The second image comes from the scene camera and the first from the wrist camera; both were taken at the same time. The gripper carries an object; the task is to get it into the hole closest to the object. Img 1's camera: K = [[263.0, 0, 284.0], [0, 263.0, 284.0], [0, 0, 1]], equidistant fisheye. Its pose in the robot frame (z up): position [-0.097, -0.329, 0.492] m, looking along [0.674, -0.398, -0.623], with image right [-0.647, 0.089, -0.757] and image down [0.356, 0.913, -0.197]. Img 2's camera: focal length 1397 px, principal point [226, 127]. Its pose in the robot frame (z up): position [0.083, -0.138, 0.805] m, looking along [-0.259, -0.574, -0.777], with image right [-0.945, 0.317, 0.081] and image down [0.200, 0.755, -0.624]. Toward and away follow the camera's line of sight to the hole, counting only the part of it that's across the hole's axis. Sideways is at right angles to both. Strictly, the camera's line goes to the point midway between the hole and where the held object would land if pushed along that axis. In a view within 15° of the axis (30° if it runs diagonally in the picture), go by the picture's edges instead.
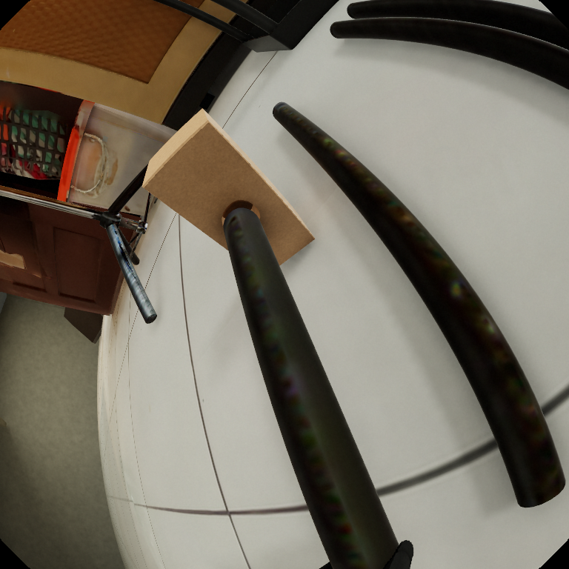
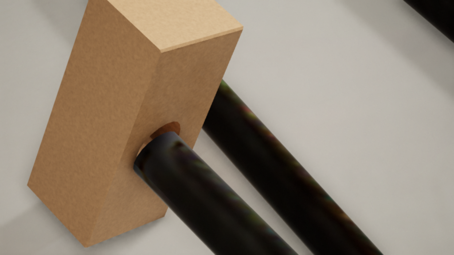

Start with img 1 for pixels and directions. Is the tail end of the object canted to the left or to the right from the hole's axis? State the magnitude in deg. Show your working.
Leading end at [240, 224]
50 mm back along its center line: [268, 305]
If it were straight, that would be at [272, 304]
The difference has a component of 3.9 px to the left
At about 2.92 px/mm, that's 3.9 / 2.92 = 1.3 mm
Its tail end leans asin(1.3 / 50) = 1° that way, so its leading end points to the right
=> left, 1°
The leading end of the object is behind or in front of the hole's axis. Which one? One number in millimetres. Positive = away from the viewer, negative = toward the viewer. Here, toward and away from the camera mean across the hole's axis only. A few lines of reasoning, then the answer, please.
Img 1: leading end at [240, 224], hole at [240, 218]
Img 2: leading end at [155, 152], hole at [159, 144]
Let g be the gap along the axis, d the offset away from img 1's camera, and s the offset to the right in img 1
s ≈ -0.8 mm
In img 1 it looks 2.9 mm out along the axis: 0.56 g + 0.83 d = 2.9
In img 2 it looks 1.1 mm out along the axis: 0.89 g + 0.16 d + 0.43 s = 1.1
Solving: g = 1.1 mm, d = 2.7 mm
=> 2.7
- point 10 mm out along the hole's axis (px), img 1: [244, 229]
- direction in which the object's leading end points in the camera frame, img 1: [-0.30, -0.72, 0.63]
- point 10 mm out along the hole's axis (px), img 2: [178, 163]
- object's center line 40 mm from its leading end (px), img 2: [233, 231]
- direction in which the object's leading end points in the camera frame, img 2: [-0.64, -0.62, 0.45]
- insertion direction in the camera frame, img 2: [-0.65, -0.62, 0.43]
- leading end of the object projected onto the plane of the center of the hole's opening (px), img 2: [153, 150]
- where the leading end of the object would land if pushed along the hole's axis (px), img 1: [240, 222]
